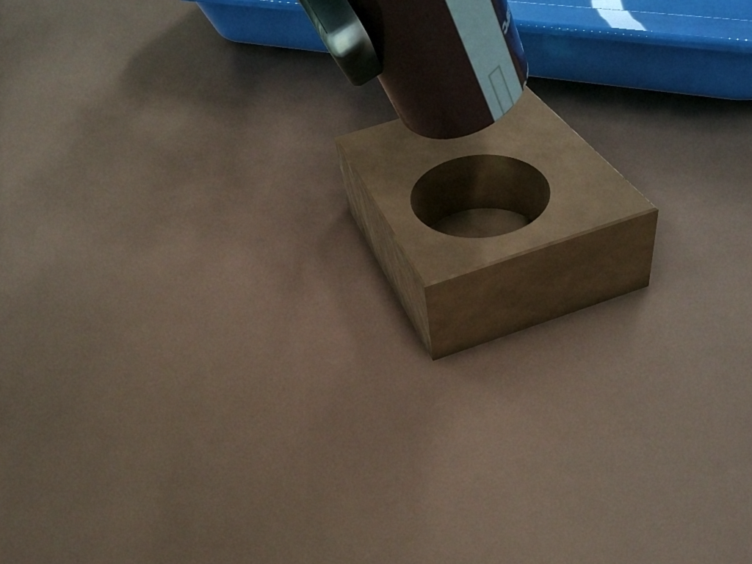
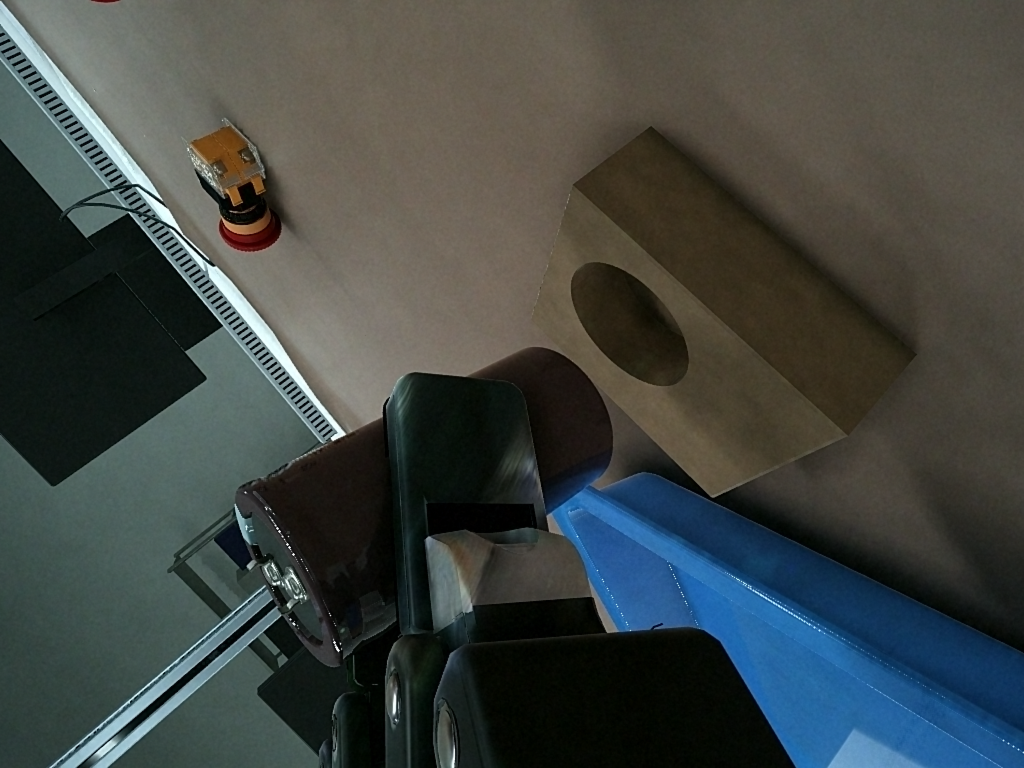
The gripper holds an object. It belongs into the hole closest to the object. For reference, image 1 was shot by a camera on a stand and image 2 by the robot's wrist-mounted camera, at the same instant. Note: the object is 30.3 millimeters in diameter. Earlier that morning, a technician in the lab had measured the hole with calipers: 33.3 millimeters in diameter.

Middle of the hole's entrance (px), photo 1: (479, 193)
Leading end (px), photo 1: (462, 88)
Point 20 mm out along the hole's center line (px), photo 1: (475, 121)
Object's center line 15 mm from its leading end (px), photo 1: (440, 38)
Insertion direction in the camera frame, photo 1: [0.13, 0.74, 0.67]
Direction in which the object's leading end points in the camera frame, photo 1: [0.38, 0.52, 0.76]
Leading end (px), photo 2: (557, 414)
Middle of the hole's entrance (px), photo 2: (626, 326)
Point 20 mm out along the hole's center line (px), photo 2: (563, 382)
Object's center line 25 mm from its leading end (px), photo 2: (463, 470)
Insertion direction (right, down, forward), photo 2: [0.72, -0.62, 0.32]
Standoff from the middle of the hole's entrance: 26.4 mm
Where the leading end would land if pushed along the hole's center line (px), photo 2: (641, 338)
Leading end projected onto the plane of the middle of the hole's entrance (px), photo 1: (468, 185)

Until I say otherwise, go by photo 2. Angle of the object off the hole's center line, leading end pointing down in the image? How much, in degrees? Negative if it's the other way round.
9

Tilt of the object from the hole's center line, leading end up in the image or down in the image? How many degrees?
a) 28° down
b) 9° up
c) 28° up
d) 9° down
d

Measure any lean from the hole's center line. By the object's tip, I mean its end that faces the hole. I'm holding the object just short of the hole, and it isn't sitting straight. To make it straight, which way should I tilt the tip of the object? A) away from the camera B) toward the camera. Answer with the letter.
B

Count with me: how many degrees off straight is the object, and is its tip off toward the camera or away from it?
18 degrees, away from the camera.

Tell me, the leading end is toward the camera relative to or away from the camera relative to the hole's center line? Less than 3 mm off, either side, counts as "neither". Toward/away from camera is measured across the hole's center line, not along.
neither

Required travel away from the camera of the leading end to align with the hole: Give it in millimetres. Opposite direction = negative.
1.6

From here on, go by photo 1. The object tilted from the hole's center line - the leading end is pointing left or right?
Right

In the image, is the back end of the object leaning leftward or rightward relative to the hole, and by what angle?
Leftward, 15°

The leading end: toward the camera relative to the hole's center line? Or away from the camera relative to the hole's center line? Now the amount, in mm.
3.5 mm away

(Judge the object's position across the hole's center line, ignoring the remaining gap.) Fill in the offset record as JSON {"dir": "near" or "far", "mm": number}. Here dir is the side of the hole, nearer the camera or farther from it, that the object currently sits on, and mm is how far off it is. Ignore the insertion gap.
{"dir": "far", "mm": 3.5}
